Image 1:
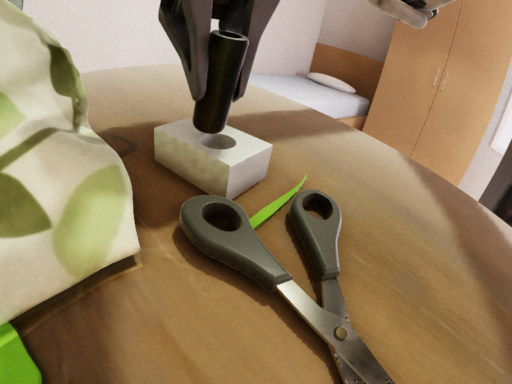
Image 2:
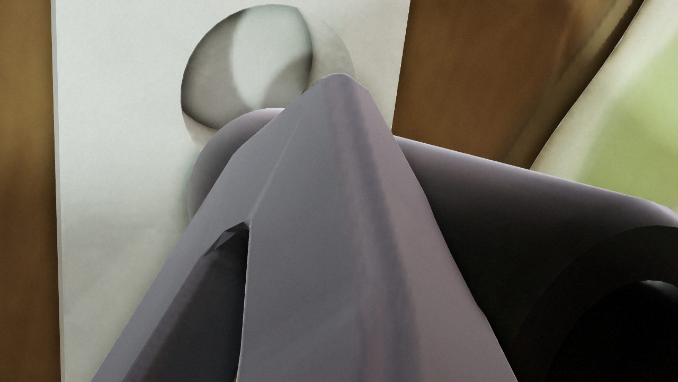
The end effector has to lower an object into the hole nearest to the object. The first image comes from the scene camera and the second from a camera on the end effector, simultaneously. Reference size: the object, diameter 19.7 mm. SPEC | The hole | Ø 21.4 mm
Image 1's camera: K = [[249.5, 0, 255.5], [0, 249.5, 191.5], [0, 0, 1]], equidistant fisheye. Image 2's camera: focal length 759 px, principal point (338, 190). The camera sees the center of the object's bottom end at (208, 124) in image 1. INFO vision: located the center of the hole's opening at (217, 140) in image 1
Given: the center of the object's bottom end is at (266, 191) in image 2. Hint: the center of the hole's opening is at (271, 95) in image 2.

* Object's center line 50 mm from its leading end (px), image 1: (227, 42)
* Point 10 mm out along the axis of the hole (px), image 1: (219, 124)
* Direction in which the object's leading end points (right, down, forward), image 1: [-0.28, 0.65, 0.70]
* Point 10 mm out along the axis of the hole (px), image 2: (294, 121)
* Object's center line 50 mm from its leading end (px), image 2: (571, 358)
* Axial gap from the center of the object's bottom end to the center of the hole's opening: 6.6 mm
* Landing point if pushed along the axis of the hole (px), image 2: (253, 170)
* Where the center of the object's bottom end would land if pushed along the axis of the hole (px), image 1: (207, 134)
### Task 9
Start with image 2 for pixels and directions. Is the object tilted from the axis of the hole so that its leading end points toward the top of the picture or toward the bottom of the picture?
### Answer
Down
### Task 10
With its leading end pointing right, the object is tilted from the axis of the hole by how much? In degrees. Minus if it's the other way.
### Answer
-7
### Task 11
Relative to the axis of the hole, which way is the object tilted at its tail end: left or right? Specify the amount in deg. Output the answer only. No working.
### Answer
Right, 7°
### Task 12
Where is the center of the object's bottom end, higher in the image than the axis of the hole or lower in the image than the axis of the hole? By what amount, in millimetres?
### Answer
Lower, 9.4 mm
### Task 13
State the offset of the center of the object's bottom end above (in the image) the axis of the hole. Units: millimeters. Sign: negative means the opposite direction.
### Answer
-9.4
